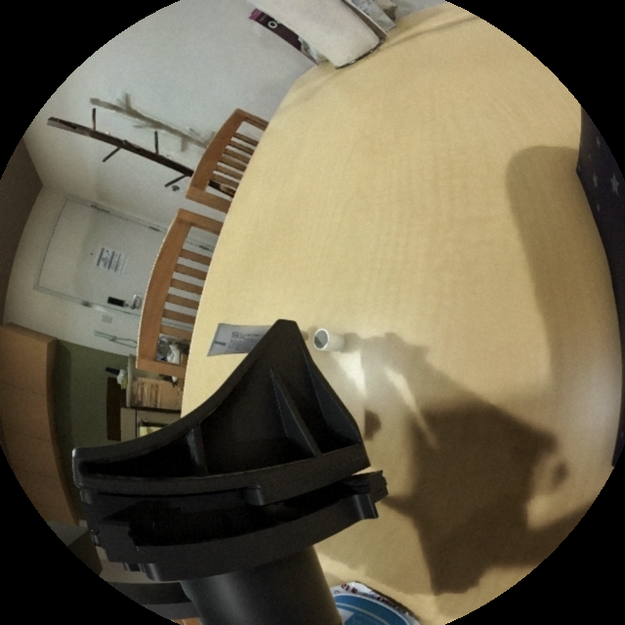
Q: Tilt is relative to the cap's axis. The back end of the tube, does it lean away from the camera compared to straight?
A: No
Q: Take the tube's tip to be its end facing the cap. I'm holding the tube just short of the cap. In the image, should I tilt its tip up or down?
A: Down
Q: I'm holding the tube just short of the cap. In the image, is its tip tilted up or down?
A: Up
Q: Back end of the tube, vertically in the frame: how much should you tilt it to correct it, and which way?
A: 12°, up
